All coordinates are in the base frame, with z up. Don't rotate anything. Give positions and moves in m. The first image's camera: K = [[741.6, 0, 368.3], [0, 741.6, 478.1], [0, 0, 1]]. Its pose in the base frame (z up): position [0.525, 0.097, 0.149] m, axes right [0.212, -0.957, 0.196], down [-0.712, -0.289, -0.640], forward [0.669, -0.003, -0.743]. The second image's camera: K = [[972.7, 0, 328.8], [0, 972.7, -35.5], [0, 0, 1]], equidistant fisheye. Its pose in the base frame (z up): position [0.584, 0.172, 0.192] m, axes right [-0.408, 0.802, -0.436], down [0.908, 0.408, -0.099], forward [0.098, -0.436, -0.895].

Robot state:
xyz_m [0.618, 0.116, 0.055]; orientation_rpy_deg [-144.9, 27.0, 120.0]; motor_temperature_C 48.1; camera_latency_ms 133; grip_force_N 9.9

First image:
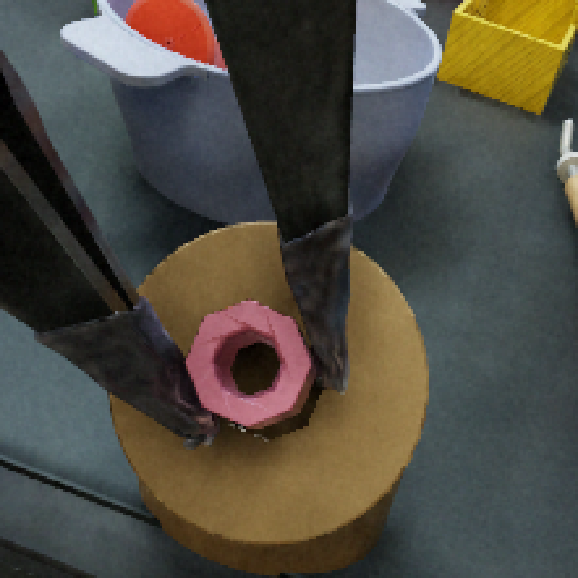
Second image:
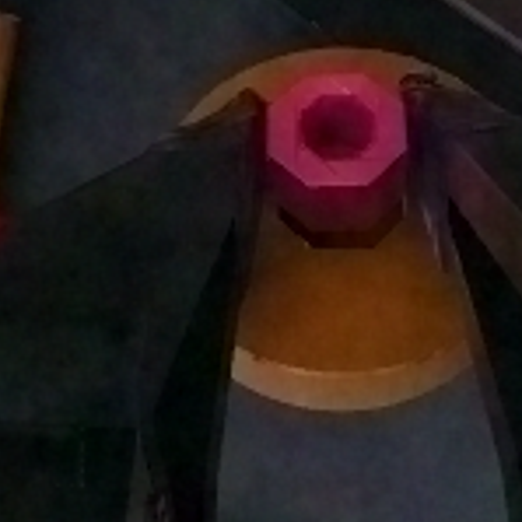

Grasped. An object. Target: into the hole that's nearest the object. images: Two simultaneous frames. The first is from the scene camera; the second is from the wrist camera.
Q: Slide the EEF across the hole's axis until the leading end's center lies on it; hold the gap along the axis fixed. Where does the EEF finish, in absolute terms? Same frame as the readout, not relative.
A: [0.617, 0.115, 0.054]
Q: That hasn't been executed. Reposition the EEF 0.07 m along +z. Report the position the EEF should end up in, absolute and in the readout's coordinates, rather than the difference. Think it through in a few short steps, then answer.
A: Now at [0.618, 0.116, 0.055]
Move by [0.000, 0.000, 0.070]
x: 0.618 + 0.000 = 0.618
y: 0.116 + 0.000 = 0.116
z: 0.055 + 0.070 = 0.125
=> [0.618, 0.116, 0.125]
